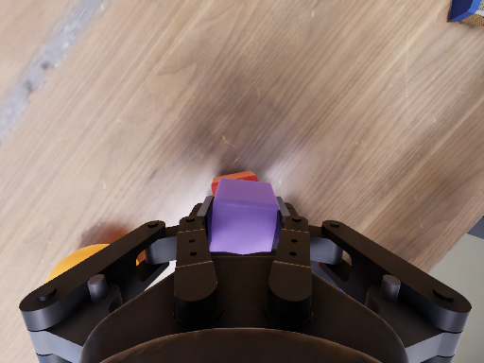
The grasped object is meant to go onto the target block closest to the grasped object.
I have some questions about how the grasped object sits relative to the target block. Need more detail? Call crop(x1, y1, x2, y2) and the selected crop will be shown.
crop(190, 150, 310, 270)
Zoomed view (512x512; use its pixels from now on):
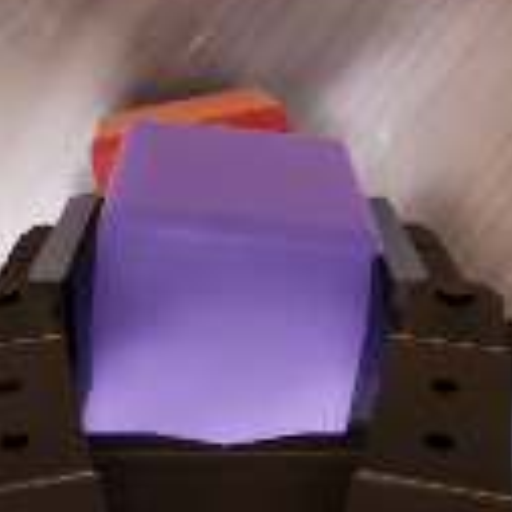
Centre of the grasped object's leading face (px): (225, 224)
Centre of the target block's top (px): (206, 220)
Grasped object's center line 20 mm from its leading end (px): (226, 276)
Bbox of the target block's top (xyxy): [88, 105, 318, 333]
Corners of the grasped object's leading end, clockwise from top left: (129, 113), (348, 138), (313, 325), (111, 304)
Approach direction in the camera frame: [-0.09, -0.15, 0.99]
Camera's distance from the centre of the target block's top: 18.5 cm
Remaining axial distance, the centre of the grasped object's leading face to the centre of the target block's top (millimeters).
Can't tell exactly from nearly end-on: about 0 to 17 mm. A side view would help.
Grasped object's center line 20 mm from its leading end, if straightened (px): (236, 253)
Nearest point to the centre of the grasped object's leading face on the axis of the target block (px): (210, 234)
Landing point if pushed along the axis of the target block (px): (220, 211)
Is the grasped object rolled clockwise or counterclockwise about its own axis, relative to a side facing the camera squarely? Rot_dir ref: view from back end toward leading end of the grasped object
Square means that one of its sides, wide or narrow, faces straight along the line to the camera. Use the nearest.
Clockwise
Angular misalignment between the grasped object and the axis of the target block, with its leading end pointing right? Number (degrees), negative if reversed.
5
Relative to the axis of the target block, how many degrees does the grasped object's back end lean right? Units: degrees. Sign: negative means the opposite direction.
-5
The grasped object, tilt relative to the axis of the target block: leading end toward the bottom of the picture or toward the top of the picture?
Up
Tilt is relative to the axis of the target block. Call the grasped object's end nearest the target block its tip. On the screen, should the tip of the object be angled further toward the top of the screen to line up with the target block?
No
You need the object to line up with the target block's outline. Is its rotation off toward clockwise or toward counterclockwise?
It's off toward clockwise.
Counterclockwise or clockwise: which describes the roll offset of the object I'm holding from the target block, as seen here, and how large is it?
Clockwise, 17°.
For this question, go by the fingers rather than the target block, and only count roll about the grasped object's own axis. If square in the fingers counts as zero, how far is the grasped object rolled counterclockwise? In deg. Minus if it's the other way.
-7
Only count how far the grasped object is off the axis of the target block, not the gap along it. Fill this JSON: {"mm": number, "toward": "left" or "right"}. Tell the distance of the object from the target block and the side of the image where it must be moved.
{"mm": 3.0, "toward": "left"}
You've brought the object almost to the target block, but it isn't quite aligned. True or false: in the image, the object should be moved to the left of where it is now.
True
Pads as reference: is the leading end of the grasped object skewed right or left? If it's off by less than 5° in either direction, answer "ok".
ok
